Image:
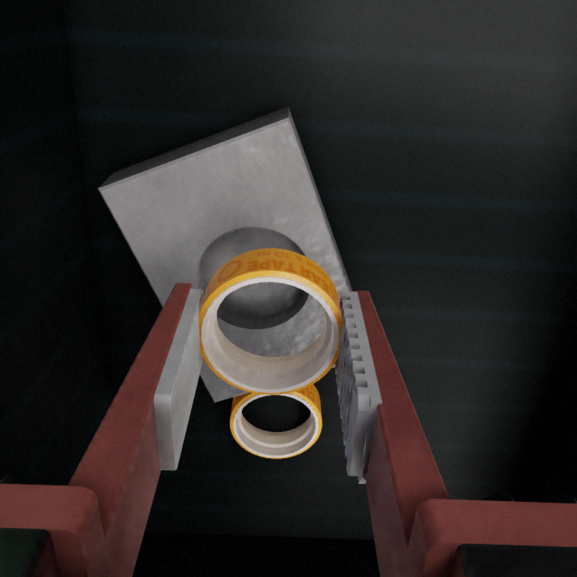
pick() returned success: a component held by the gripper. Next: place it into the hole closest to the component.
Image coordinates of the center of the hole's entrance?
(254, 280)
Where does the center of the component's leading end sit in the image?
(271, 309)
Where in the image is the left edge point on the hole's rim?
(196, 275)
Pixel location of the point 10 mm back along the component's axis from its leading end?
(270, 330)
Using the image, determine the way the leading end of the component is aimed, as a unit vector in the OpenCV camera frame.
[0.00, -0.47, 0.88]
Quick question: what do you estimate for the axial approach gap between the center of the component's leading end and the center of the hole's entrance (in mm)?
30.7
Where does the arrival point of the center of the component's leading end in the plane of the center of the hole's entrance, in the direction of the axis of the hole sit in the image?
(274, 257)
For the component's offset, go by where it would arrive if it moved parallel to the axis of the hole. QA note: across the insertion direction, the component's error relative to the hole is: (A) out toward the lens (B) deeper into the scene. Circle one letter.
A
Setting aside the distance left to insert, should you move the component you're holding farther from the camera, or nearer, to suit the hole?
Farther
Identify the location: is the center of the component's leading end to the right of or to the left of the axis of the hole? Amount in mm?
5.5 mm right
